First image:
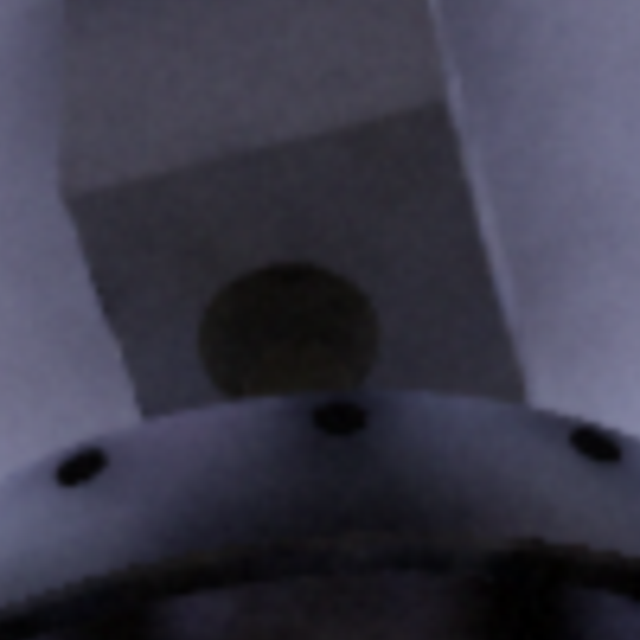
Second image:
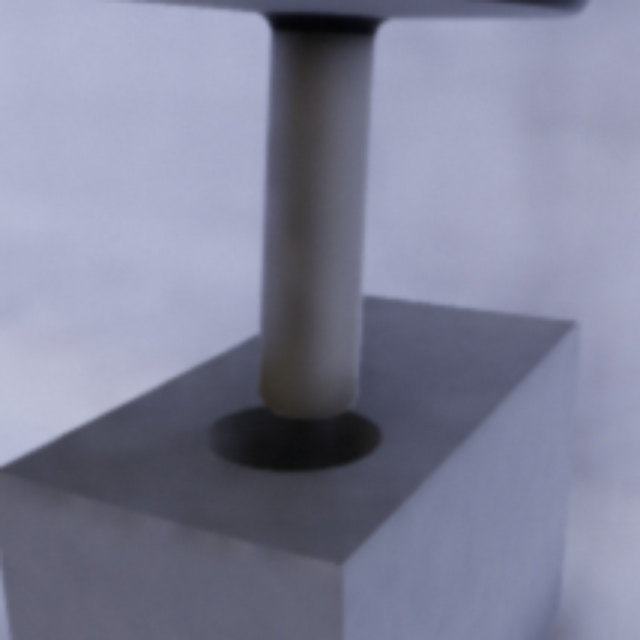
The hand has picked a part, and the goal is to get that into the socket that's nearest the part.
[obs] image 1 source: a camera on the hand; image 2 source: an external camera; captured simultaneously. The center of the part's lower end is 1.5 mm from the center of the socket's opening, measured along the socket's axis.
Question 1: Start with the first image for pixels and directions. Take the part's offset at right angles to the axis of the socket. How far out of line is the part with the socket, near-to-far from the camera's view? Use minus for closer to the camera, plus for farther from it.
+2.1 mm
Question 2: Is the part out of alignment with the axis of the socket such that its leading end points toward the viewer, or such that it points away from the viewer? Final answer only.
toward
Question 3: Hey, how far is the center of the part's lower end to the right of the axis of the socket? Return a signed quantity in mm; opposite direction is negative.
0.2
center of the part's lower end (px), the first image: (295,373)
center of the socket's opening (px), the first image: (289,340)
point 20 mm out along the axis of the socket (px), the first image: (304,510)
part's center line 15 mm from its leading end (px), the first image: (307,511)
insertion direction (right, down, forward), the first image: [-0.01, -0.62, 0.79]
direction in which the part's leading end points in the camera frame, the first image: [-0.01, -0.66, 0.75]
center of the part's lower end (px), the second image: (307,409)
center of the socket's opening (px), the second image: (293,435)
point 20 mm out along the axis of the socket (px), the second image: (291,178)
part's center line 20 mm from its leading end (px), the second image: (317,154)
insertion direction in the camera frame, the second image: [-0.01, 0.98, 0.18]
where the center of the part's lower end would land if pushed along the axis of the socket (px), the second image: (307,426)
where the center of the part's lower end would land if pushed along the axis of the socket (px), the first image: (294,362)
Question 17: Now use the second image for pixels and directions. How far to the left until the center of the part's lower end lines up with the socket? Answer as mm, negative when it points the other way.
1.1
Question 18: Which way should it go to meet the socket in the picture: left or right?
Left
